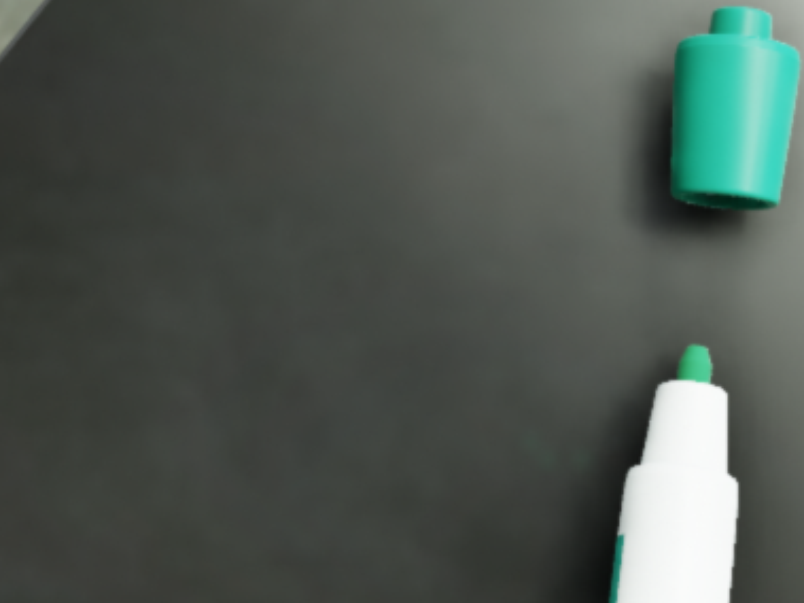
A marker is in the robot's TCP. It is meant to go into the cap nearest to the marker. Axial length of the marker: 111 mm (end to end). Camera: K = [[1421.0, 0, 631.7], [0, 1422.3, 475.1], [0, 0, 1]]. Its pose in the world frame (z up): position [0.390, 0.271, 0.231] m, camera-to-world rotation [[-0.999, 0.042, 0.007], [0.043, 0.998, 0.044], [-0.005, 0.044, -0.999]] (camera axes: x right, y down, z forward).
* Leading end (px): x=697, y=347
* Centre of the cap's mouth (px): x=724, y=201
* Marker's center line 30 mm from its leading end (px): x=676, y=535
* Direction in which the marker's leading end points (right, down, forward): [0.12, -0.97, 0.21]
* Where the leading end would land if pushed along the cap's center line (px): x=714, y=202
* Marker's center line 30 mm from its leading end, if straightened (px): x=675, y=537

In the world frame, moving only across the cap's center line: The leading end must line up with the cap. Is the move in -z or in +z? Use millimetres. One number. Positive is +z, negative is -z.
+3.1

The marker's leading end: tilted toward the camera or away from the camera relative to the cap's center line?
Away

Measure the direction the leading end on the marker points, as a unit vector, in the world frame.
[-0.16, -0.95, -0.25]

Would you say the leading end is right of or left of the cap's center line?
Left

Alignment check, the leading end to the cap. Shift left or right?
Right

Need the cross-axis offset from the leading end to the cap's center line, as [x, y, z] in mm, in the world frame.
[-1.4, 0.3, 3.1]

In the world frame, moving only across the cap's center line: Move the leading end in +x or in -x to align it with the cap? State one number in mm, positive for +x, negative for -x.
-1.4

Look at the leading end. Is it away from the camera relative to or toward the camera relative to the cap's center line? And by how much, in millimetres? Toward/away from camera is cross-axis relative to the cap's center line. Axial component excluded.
Can't tell exactly from this view: somewhere between 4.0 mm toward and 6.0 mm away. A closer look or another angle would help.
